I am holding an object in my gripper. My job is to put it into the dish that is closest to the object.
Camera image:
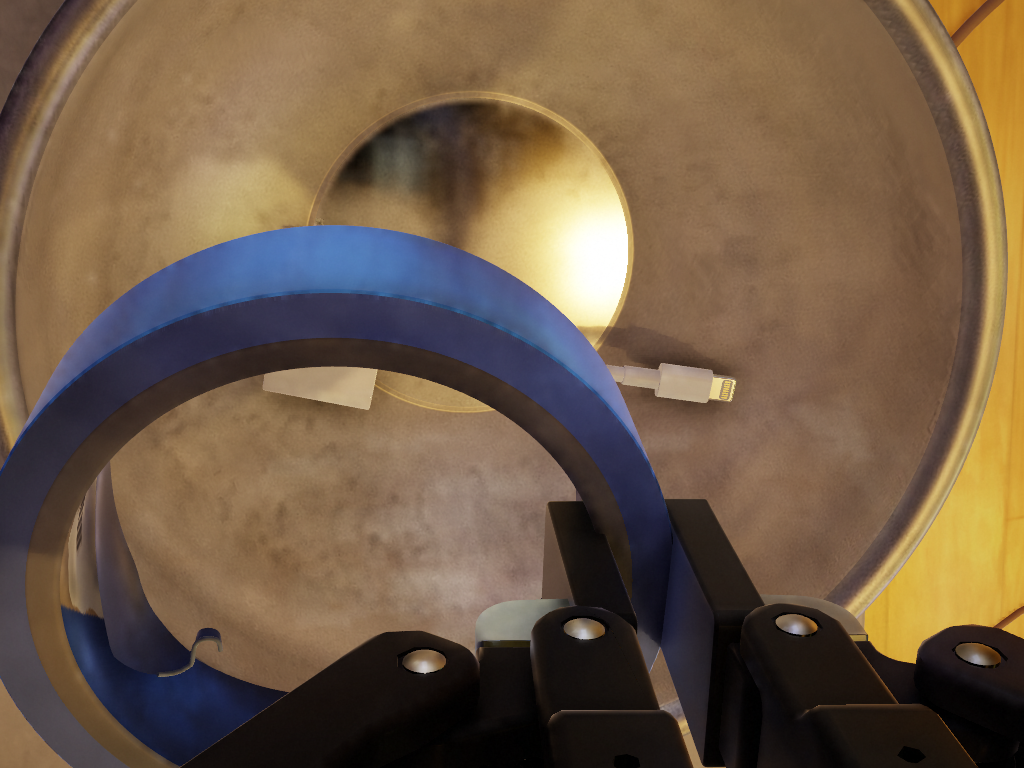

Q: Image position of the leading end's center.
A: (342, 513)
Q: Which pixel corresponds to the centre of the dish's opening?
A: (514, 367)
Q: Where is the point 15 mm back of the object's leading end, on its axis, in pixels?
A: (341, 570)
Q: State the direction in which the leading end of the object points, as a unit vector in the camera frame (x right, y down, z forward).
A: [-0.12, -0.46, 0.88]
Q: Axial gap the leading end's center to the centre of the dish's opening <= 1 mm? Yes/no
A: No
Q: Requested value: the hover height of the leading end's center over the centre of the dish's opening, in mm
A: 40
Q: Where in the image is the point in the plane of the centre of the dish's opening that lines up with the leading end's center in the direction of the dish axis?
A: (343, 414)
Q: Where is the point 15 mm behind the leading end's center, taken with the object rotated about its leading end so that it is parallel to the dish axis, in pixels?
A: (342, 562)
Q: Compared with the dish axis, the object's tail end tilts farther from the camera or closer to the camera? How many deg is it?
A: 5° farther
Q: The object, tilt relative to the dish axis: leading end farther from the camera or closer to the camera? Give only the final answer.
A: Closer
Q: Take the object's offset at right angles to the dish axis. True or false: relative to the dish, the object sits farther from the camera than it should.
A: True
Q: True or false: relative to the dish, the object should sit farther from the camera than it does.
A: False
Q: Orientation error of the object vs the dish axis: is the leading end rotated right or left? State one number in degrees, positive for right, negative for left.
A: 2
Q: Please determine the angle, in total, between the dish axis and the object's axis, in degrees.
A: 6
